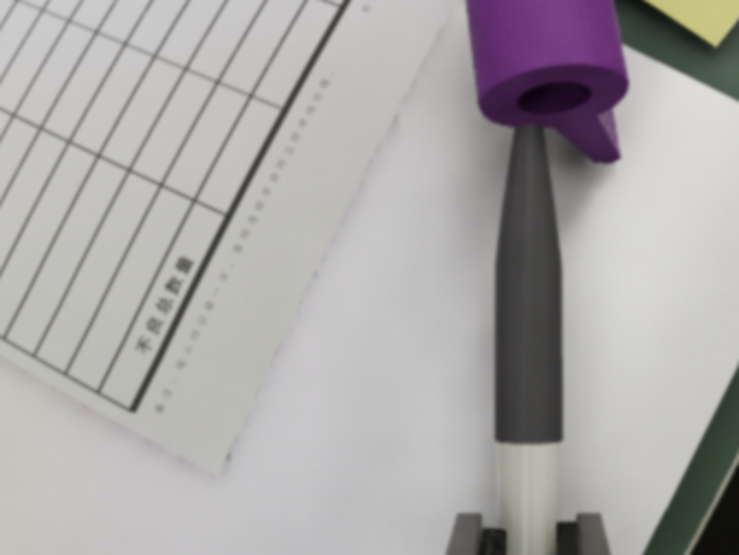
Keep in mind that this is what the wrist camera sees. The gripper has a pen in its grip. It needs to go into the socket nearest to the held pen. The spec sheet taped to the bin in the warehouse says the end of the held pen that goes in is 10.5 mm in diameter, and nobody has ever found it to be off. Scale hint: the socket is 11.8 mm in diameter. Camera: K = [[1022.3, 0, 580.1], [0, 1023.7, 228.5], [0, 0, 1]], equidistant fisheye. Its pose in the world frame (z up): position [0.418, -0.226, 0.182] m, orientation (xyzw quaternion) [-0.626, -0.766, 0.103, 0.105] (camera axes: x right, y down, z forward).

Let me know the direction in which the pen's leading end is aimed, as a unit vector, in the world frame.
[-0.96, -0.20, 0.21]
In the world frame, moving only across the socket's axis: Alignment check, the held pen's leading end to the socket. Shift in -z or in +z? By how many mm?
+z, 1.9 mm
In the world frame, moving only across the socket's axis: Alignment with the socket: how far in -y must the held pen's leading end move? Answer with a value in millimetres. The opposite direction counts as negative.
-4.2
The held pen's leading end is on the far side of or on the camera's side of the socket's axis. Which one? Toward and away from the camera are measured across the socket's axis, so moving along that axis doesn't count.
far side
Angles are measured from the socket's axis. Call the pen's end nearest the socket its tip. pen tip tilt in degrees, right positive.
8.5
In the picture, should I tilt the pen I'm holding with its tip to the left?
Yes
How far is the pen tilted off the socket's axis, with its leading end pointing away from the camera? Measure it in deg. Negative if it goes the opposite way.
-11.8
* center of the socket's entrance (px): (554, 98)
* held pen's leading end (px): (528, 125)
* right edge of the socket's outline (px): (591, 92)
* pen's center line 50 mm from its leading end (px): (528, 446)
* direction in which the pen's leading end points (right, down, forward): [0.00, -1.00, 0.08]
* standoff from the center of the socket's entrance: 3.1 mm
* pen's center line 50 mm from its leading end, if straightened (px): (576, 444)
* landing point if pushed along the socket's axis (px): (526, 107)
